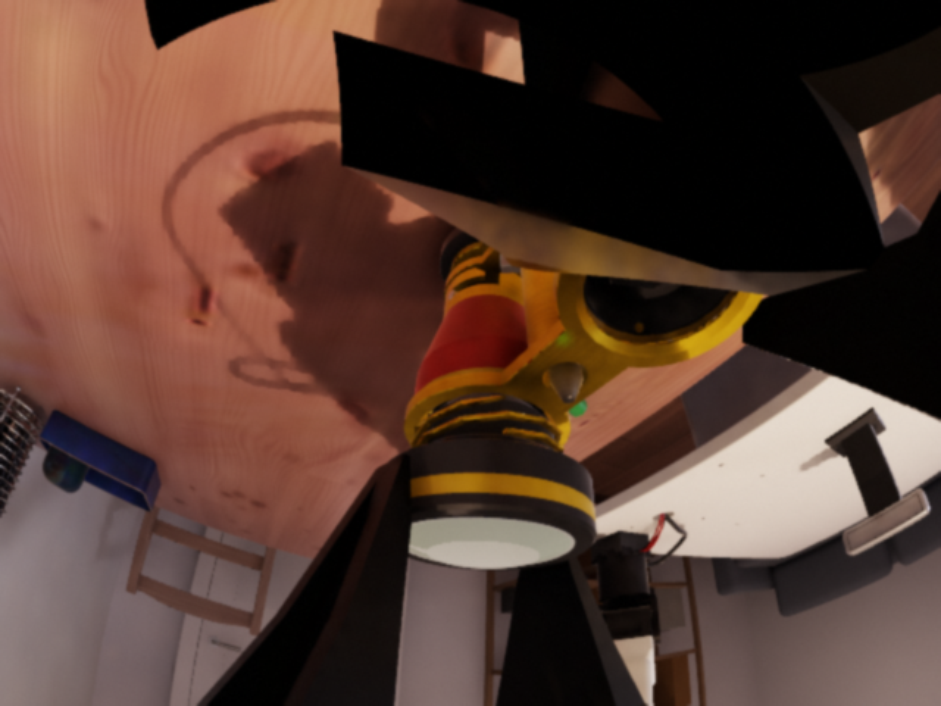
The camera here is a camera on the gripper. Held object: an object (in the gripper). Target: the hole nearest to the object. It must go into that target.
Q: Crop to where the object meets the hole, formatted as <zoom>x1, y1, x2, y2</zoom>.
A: <zoom>290, 170, 680, 560</zoom>
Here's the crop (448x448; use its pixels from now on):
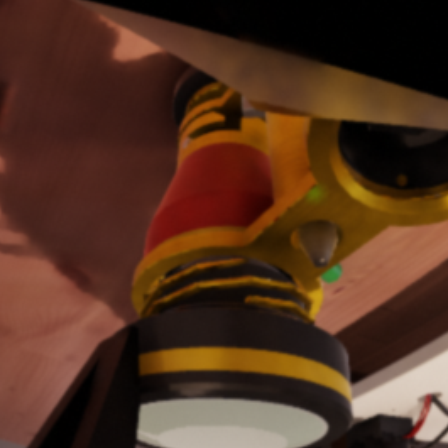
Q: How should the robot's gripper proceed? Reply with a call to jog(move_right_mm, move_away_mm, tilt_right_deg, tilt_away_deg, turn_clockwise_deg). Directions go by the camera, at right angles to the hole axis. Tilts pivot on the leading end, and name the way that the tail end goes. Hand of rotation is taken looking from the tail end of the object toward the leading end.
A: jog(-0.2, 21.1, 1, 0, 0)
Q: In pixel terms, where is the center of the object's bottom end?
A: (228, 288)
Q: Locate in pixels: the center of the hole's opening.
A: (227, 305)
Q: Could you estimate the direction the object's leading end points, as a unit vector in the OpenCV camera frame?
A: [0.05, -0.74, 0.67]
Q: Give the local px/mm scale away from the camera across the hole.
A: 1.8
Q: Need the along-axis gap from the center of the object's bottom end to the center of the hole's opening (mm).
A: 8 mm
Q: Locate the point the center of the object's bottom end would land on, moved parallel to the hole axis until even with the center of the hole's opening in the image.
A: (228, 261)
